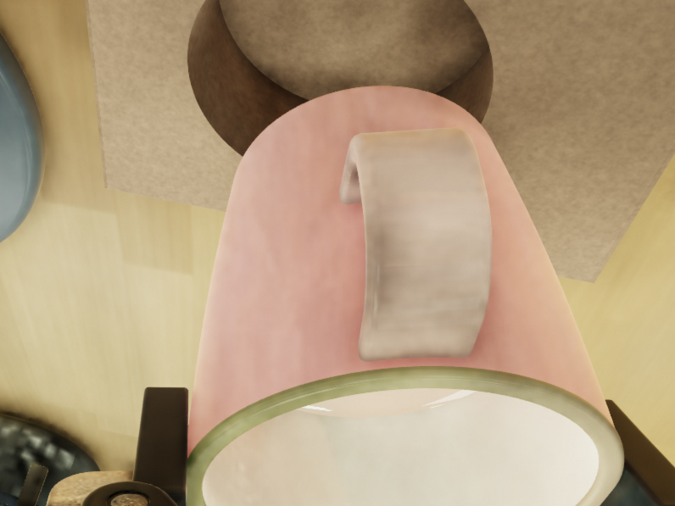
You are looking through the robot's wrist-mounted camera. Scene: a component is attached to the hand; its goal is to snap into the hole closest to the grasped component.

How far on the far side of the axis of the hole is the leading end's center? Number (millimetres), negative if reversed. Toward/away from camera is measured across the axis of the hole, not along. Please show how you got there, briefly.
Leading end at (361, 186), hole at (334, 83)
Gap along the axis ≈ 21.4 mm
Pushed straight in, it lands at (378, 109)
Its miss has a component of 17.1 px to the far side
Scale that way ≈ 3.94 px/mm
Offset = 17.1 / 3.94 = 4.3 mm
=> 4.3
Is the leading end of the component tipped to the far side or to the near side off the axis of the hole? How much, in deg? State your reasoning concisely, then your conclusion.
If it were straight, the component would be seen about 47° from end-on
It's seen about 45° from end-on
Its back end leans 47 - 45 = 2° to the near side, so its leading end points to the far side
=> 2° to the far side
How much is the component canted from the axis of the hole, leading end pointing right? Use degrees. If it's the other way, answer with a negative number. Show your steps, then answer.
Leading end at (361, 186)
50 mm back along its center line: (384, 406)
If it were straight, that would be at (314, 406)
The difference has a component of 68.3 px right
At about 6.12 px/mm, that's 68.3 / 6.12 = 11.2 mm
Its back end leans asin(11.2 / 50) = 13° that way, so its leading end points left
=> -13
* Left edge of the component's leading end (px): (233, 181)
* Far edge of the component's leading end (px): (340, 270)
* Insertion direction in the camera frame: [0.25, -0.84, 0.48]
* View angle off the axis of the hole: 41°
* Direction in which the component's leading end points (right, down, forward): [0.03, -0.85, 0.53]
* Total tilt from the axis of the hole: 13°
